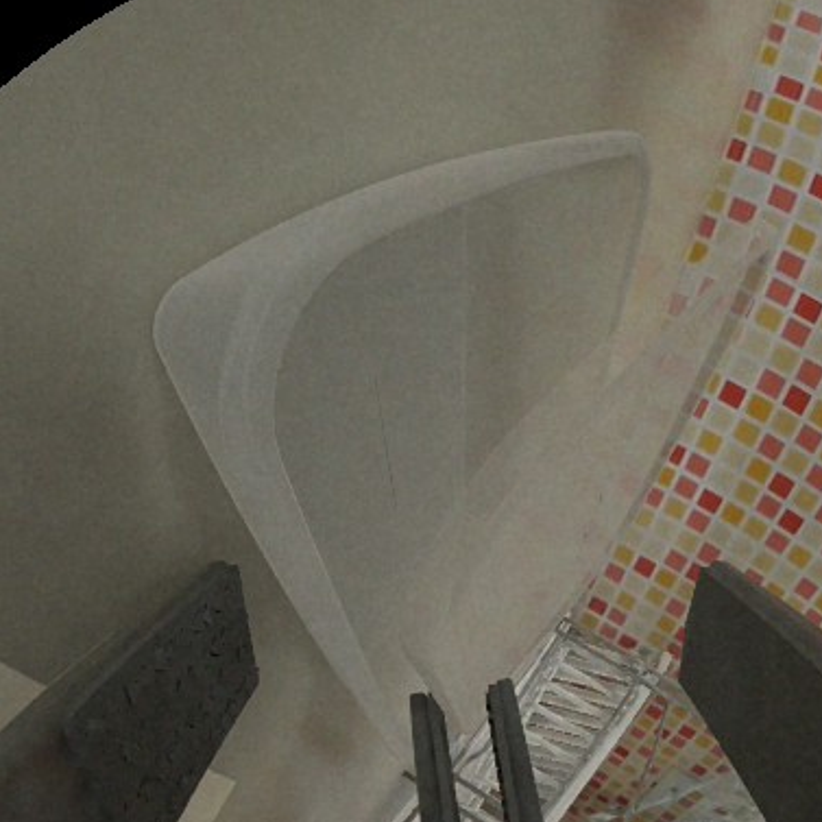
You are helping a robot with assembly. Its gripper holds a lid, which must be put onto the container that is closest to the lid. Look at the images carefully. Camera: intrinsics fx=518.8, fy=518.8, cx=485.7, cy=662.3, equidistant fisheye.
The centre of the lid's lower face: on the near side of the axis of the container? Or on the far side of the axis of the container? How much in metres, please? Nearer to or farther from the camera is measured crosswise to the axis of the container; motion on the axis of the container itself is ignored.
0.0200 m to the far side

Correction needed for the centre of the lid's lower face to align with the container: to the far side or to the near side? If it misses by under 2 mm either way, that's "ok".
near side

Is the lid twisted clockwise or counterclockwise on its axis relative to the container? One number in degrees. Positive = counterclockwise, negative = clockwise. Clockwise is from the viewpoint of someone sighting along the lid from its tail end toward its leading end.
9

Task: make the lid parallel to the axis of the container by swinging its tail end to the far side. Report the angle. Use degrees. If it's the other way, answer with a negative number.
-1

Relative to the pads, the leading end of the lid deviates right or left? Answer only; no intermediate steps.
left

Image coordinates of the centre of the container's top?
x=508, y=507

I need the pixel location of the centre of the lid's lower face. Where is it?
x=578, y=538

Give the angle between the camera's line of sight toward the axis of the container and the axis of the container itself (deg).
74

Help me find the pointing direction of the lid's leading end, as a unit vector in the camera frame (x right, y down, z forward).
[-0.79, -0.60, 0.13]

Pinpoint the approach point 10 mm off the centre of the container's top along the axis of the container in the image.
x=544, y=525

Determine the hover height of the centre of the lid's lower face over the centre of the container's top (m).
0.0160

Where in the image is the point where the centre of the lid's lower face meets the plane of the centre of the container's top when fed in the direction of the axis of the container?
x=528, y=511
